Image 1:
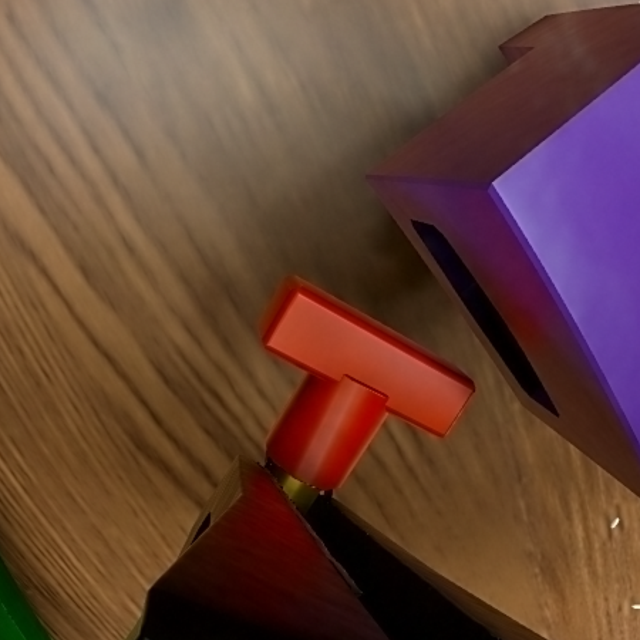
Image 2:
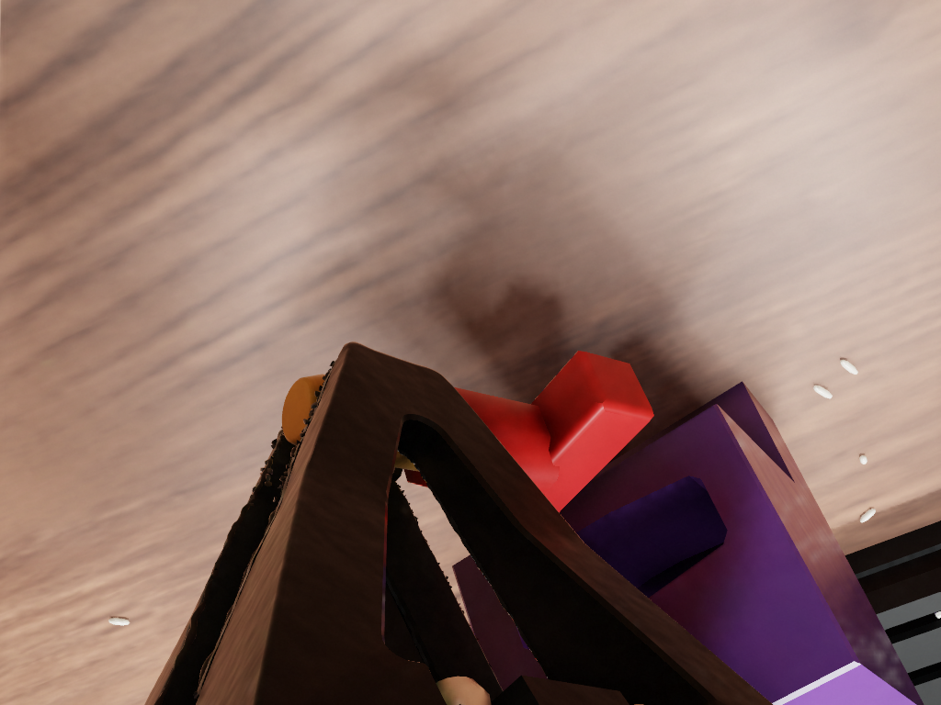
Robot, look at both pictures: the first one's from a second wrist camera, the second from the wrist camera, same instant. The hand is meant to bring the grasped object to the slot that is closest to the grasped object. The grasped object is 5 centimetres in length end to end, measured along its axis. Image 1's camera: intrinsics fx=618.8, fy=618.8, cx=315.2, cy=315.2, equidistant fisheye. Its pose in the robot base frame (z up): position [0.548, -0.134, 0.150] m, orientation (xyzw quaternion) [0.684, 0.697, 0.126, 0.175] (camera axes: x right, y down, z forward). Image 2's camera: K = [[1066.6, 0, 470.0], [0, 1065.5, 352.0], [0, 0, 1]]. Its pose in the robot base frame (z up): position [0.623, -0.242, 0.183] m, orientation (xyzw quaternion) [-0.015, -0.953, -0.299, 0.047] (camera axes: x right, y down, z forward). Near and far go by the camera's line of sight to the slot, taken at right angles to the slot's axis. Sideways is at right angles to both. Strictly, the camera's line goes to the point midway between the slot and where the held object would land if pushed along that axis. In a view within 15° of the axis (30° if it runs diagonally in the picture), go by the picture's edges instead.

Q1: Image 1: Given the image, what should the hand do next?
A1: Swing the grasped object's tail end 19.1° toward the top of the picture and 10.7° toward the viewer, pivoting on its leading end. Move the grasped object 10 mm toward the bottom of the picture and 9 mm toward the viewer. Then slide it straight in.
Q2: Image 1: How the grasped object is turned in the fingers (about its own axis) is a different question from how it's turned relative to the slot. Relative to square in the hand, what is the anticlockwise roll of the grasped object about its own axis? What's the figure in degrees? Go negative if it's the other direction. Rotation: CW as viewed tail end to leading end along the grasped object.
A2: 0.1
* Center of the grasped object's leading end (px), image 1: (386, 329)
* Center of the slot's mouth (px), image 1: (489, 321)
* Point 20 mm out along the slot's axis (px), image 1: (391, 402)
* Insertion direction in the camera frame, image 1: [0.78, -0.63, -0.01]
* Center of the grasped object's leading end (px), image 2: (574, 462)
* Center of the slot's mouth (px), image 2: (610, 564)
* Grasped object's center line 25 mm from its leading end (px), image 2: (448, 438)
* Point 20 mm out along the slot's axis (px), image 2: (551, 528)
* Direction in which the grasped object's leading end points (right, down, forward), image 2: [0.80, 0.20, 0.56]
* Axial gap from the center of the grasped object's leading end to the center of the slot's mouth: 13 mm
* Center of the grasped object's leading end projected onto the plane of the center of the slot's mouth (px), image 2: (610, 488)
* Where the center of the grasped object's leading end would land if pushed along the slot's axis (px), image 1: (443, 282)
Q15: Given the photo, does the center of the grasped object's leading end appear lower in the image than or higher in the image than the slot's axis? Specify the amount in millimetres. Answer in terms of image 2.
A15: 11 mm higher
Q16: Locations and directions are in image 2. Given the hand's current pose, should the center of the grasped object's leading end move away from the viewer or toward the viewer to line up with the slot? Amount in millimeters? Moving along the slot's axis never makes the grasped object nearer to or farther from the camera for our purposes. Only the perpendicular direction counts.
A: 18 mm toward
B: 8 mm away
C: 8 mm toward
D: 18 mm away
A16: C
